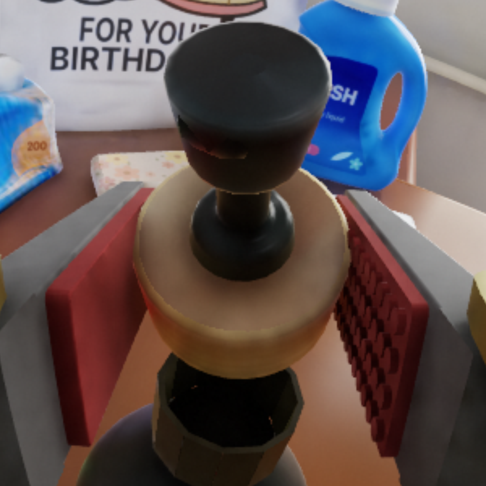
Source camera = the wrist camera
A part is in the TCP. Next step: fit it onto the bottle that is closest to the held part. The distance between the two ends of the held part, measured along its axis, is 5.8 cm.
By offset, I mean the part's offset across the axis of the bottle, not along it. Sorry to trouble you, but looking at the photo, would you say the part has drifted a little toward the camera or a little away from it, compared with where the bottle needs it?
away

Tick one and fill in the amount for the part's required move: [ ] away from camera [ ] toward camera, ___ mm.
Toward camera, 11.0 mm

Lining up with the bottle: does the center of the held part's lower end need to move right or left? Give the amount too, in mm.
Right, 3.9 mm

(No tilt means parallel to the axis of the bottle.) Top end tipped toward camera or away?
toward

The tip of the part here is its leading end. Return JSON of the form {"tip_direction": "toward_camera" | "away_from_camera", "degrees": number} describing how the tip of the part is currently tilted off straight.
{"tip_direction": "away_from_camera", "degrees": 23}
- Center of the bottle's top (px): x=231, y=389
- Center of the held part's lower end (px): x=240, y=292
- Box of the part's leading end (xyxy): [149, 215, 331, 380]
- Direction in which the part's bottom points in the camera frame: [-0.05, 0.44, 0.90]
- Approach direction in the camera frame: [-0.22, 0.72, 0.65]
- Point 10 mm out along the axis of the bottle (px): x=240, y=359
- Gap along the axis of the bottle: 17.3 mm
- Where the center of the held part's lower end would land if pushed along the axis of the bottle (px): x=224, y=347
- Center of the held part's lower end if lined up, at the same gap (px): x=248, y=335
